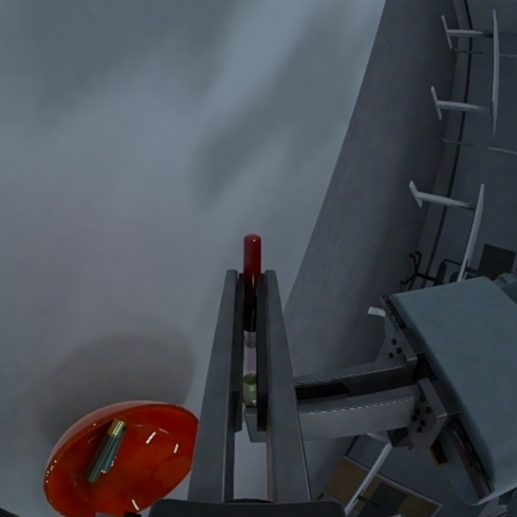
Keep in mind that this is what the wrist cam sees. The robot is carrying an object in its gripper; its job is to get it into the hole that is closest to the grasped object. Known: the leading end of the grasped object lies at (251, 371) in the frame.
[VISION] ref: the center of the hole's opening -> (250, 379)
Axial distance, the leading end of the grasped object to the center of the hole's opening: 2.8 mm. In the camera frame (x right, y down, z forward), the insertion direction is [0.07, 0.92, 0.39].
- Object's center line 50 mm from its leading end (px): (251, 286)
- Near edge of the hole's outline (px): (251, 384)
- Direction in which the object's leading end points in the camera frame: [-0.02, 0.91, 0.41]
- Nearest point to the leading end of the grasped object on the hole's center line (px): (250, 375)
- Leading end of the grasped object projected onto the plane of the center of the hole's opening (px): (252, 375)
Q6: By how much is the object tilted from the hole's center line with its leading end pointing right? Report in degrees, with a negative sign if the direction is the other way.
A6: -5
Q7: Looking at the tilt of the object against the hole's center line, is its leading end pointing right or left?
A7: Left
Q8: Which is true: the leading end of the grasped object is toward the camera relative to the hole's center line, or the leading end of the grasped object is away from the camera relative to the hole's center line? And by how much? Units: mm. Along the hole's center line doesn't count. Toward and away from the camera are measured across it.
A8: Away, 2.1 mm
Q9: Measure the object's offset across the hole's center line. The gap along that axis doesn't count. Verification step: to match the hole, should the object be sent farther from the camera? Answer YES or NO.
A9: NO
